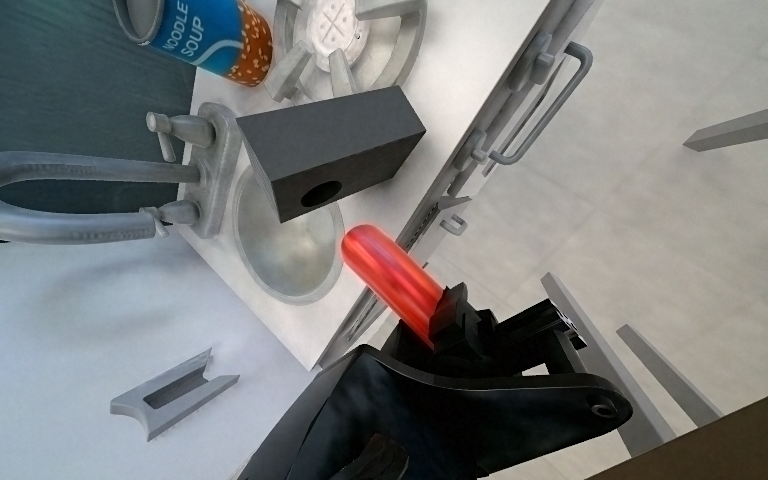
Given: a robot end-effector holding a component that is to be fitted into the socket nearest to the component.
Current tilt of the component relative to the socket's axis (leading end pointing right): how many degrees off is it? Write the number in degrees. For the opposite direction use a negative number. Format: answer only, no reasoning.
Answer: -15
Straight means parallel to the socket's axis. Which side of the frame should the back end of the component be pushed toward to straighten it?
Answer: Left
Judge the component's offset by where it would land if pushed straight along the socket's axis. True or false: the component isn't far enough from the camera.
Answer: True
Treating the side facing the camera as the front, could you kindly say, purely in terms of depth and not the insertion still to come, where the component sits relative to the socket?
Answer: In front of it
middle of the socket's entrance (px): (321, 194)
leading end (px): (348, 232)
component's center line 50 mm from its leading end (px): (416, 299)
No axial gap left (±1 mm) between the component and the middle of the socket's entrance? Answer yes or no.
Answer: no
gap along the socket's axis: 29.3 mm
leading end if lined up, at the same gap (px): (346, 237)
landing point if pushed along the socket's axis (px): (321, 184)
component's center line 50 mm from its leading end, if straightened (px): (396, 316)
